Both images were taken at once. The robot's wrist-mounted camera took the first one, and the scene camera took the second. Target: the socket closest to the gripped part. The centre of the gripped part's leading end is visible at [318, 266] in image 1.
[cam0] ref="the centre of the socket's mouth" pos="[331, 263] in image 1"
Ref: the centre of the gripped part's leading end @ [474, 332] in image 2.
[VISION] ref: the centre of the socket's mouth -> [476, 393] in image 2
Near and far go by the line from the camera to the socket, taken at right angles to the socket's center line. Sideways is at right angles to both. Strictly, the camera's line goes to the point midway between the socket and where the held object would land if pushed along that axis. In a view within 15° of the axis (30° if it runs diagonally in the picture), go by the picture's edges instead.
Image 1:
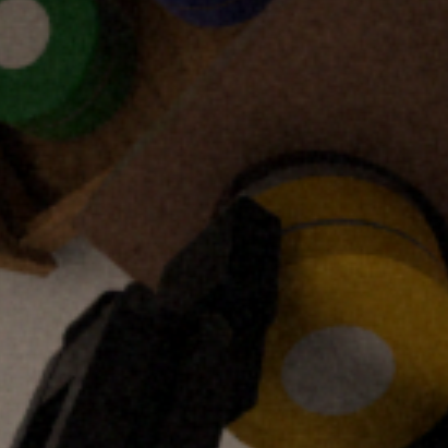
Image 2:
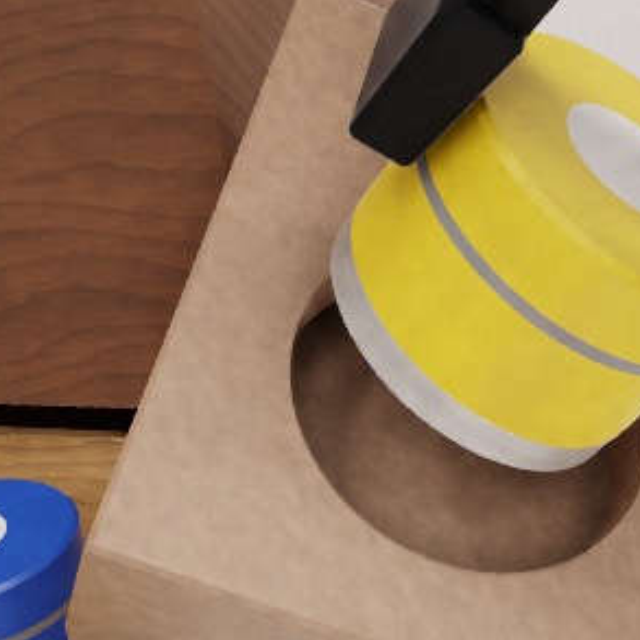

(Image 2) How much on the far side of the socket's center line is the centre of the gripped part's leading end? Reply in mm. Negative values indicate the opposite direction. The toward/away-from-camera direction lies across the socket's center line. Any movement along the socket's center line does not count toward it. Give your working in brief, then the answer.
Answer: Image 2: leading end at [474, 332], socket at [476, 393]
Image 1: leading end at [318, 266], socket at [331, 263]
Let g be the gap along the axis, d the offset away from image 2's camera, and s the offset to the right in image 2
s ≈ -4.1 mm
In image 2 it looks 5.3 mm out along the axis: 0.57 g + 0.82 d + 0.02 s = 5.3
In image 1 it looks 1.3 mm out along the axis: 0.64 g - 0.57 d + 0.52 s = 1.3
Solving: g = 6.9 mm, d = 1.8 mm
=> 1.8
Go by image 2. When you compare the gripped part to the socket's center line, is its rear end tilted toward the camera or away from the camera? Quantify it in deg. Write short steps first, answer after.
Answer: Leading end at [474, 332]
20 mm back along its center line: [587, 210]
If it were straight, that would be at [543, 231]
The difference has a component of 52.1 px away from the camera
At about 7.53 px/mm, that's 52.1 / 7.53 = 6.9 mm
Its rear end leans asin(6.9 / 20) = 20° that way, so its leading end points toward the camera
=> away, 20°
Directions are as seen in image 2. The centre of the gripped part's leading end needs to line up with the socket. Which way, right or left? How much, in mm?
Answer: right, 4.1 mm
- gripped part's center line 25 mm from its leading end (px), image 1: [336, 362]
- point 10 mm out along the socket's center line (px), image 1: [316, 300]
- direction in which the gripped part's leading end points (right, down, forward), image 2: [-0.52, 0.57, 0.63]
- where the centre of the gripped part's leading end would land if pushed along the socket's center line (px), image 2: [454, 361]
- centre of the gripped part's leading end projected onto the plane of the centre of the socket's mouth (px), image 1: [329, 241]
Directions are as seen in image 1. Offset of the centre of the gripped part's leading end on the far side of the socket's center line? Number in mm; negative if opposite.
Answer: -4.1
